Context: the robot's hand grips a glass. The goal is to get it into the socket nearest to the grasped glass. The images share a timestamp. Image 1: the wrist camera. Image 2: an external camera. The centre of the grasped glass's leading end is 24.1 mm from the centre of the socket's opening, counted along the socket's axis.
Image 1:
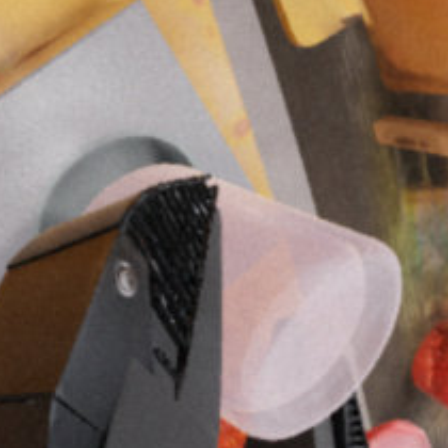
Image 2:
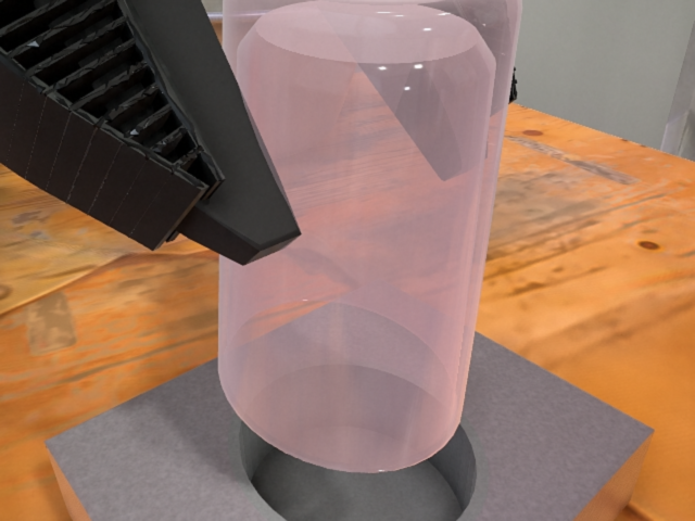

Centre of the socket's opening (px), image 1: (122, 214)
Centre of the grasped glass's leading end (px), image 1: (146, 245)
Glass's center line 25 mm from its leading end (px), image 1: (182, 266)
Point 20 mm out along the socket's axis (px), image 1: (142, 230)
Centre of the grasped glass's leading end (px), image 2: (338, 373)
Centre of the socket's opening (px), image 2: (354, 440)
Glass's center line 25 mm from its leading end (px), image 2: (343, 293)
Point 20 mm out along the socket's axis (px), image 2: (354, 384)
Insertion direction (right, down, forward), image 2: [0.00, 0.87, 0.49]
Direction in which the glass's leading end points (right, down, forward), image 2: [-0.06, 0.84, 0.54]
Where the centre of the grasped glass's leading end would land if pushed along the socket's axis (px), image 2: (338, 441)
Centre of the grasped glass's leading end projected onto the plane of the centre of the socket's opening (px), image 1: (121, 224)

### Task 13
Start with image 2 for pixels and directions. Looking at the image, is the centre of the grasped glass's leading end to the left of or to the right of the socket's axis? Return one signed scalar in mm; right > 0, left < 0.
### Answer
-4.2

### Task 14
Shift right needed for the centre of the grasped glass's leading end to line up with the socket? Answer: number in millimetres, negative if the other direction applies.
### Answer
+4.2

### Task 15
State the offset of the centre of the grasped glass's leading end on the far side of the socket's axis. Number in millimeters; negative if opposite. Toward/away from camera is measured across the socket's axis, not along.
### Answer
-0.4

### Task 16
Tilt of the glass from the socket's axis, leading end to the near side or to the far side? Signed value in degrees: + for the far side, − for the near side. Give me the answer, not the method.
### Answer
+3

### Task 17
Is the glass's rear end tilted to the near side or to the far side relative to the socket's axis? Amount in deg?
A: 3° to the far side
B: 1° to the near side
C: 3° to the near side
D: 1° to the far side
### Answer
C

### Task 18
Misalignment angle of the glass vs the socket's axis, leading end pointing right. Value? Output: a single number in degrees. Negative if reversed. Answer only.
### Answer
-3
